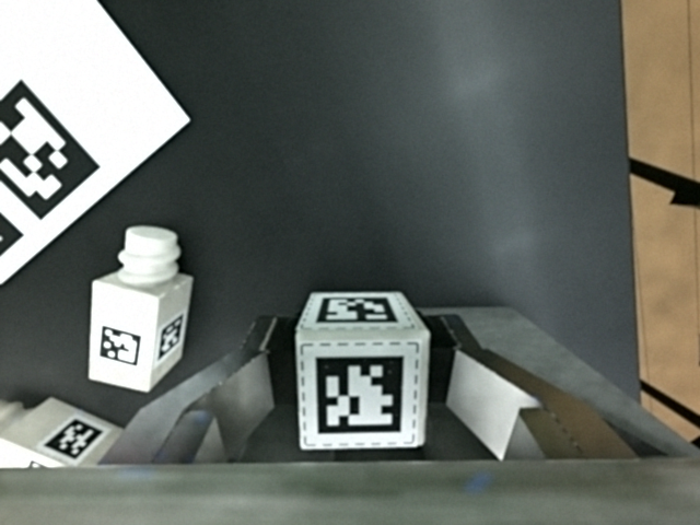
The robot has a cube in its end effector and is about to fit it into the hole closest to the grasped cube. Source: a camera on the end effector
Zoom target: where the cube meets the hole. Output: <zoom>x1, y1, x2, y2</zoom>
<zoom>140, 145, 520, 525</zoom>
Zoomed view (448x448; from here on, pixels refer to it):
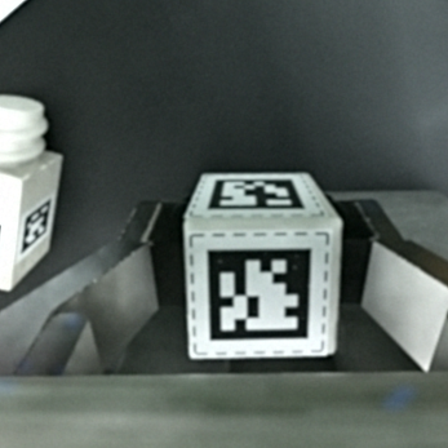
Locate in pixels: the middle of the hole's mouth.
(287,342)
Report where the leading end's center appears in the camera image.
(258,307)
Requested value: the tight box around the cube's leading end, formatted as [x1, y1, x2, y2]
[187, 270, 337, 362]
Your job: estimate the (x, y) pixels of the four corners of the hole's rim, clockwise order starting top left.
(228,296), (332,294), (372,409), (220,412)
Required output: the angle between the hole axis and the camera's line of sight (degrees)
42 degrees
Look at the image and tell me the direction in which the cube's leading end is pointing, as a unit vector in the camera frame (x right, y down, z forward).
[0.00, 0.98, 0.18]
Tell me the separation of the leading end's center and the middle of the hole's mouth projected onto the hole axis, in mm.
10.8 mm
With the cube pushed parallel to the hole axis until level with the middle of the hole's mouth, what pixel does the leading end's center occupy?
(258,341)
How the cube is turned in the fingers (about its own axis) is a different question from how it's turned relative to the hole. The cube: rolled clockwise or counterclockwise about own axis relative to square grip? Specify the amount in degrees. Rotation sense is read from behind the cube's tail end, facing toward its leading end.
counterclockwise, 1 degree
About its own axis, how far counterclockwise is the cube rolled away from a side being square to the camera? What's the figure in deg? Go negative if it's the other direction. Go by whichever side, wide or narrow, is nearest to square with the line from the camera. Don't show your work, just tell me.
3
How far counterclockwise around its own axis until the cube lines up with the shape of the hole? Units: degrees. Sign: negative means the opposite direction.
-1
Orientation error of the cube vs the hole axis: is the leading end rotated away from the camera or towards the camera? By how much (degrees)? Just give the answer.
towards, 6 degrees
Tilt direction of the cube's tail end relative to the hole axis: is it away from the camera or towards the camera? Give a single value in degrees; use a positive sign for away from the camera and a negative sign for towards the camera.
6
